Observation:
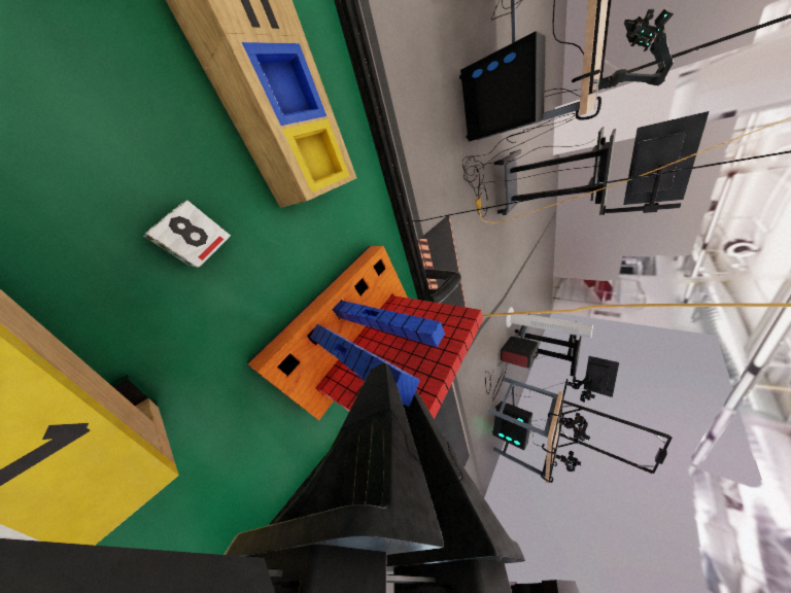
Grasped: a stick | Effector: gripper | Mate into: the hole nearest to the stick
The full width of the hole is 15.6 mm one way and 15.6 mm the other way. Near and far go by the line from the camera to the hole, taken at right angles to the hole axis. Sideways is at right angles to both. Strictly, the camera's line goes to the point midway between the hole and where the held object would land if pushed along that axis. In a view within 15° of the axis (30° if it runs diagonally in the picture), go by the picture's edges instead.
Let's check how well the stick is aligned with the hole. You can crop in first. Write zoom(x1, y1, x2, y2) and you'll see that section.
zoom(280, 270, 390, 380)
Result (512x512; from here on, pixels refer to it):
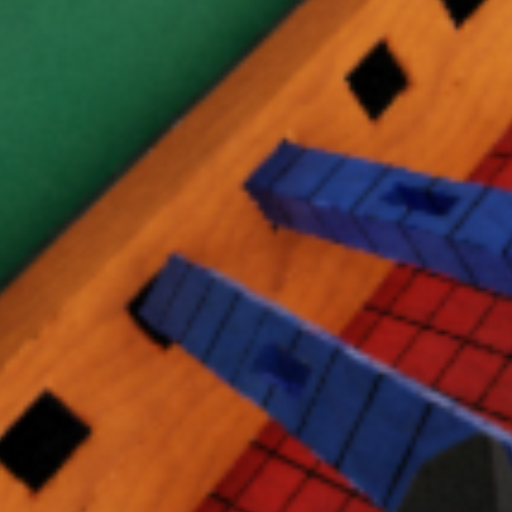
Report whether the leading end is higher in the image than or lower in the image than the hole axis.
Higher
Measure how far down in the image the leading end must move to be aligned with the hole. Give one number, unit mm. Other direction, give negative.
2.4
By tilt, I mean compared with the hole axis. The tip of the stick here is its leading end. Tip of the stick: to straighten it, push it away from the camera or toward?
Toward
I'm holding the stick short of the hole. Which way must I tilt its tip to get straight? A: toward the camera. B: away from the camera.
A
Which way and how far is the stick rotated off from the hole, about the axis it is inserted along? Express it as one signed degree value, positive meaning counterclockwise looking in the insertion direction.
+22°
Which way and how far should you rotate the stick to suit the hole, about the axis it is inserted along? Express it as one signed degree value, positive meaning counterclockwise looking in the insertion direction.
-22°
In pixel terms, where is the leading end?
(184, 295)
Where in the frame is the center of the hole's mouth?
(173, 303)
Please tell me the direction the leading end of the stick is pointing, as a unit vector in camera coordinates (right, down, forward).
[-0.56, -0.07, 0.83]
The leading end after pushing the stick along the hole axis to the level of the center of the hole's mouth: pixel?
(172, 290)
